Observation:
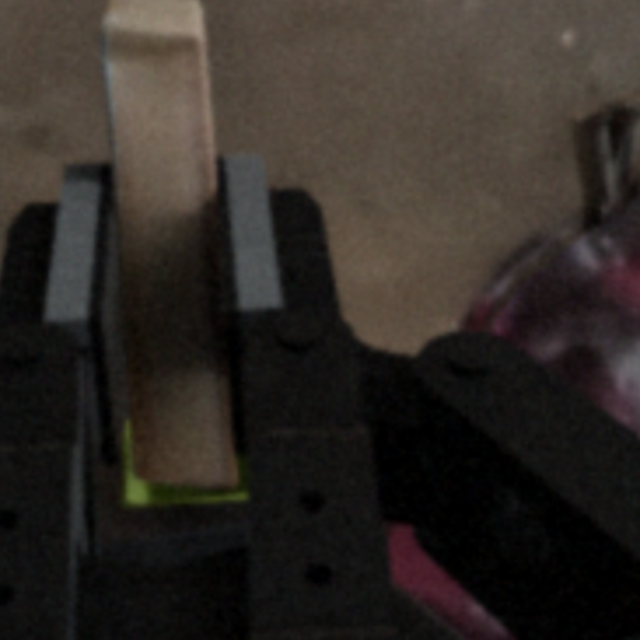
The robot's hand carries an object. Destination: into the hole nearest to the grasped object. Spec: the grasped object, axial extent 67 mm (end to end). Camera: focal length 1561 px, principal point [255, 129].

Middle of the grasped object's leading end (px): [188, 459]
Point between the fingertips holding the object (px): [169, 245]
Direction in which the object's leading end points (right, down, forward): [0.04, 0.95, 0.32]
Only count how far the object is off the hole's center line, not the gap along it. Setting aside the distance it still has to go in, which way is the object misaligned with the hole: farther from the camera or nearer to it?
Nearer
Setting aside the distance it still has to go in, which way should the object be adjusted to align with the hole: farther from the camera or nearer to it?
Farther
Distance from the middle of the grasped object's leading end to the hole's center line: 10.6 mm
